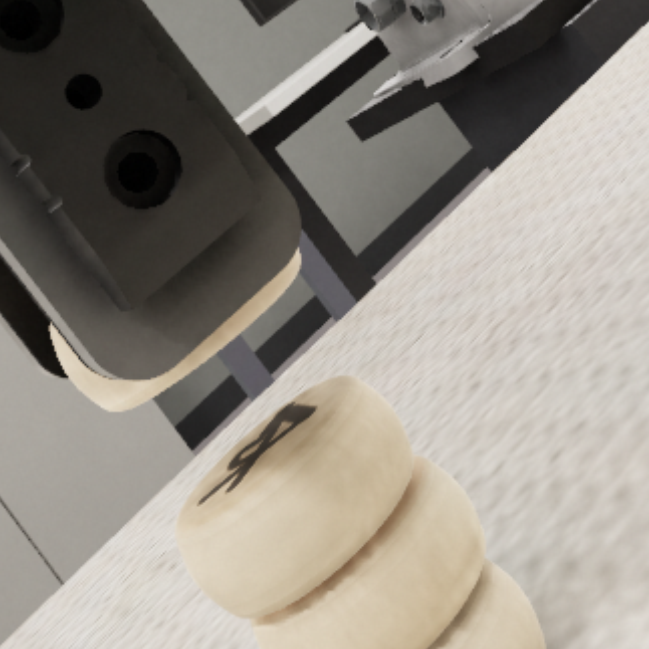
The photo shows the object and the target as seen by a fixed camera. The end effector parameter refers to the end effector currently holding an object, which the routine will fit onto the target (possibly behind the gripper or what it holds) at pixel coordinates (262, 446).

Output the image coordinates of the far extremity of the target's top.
(249, 428)
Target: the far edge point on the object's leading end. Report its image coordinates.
(201, 326)
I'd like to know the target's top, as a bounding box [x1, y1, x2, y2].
[169, 368, 353, 532]
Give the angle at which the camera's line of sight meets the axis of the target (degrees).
78
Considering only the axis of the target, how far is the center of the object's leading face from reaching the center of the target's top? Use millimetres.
12.6 mm
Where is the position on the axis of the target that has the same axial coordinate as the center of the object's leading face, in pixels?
(188, 347)
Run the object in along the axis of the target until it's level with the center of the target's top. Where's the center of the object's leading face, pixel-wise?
(287, 440)
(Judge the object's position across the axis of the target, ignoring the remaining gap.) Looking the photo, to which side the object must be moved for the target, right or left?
Left
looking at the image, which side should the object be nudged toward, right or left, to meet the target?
left
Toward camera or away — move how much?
5.5 mm away from the camera.
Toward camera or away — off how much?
5.5 mm toward the camera.
